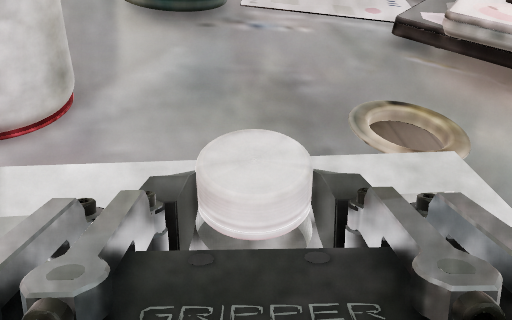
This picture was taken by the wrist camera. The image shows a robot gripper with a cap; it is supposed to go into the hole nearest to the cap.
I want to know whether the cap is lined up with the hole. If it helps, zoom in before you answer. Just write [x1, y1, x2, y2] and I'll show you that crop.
[110, 80, 350, 320]
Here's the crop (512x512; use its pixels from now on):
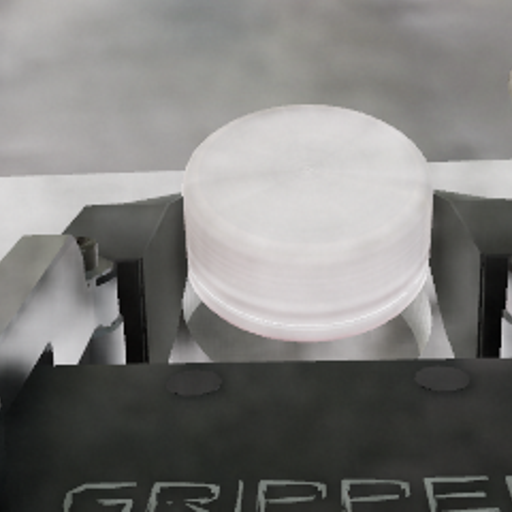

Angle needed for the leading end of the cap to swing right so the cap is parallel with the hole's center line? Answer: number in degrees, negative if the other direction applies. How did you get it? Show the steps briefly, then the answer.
Leading end at (307, 252)
10 mm back along its center line: (307, 209)
If it were straight, that would be at (313, 207)
The difference has a component of 5.2 px left
At about 5.88 px/mm, that's 5.2 / 5.88 = 0.9 mm
Its top leans asin(0.9 / 10) = 5° that way, so its leading end points right
=> -5

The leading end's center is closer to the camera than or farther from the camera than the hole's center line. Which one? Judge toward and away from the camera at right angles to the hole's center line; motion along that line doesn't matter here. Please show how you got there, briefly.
Leading end at (307, 252), hole at (308, 302)
Gap along the axis ≈ 6.5 mm
Pushed straight in, it lands at (304, 279)
Its miss has a component of 21.8 px farther from the camera
Scale that way ≈ 3.78 px/mm
Offset = 21.8 / 3.78 = 5.8 mm
=> Farther

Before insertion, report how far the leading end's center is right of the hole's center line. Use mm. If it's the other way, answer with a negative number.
-1.2

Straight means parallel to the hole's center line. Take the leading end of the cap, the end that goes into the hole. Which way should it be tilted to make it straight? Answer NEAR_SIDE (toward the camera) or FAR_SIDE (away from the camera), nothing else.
NEAR_SIDE

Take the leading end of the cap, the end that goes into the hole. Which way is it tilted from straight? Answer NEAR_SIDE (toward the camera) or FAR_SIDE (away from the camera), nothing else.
FAR_SIDE

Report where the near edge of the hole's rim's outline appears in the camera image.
(296, 396)

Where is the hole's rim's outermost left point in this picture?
(185, 286)

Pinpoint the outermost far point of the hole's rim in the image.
(317, 226)

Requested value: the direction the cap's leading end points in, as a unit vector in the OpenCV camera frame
[0.00, 0.78, 0.62]
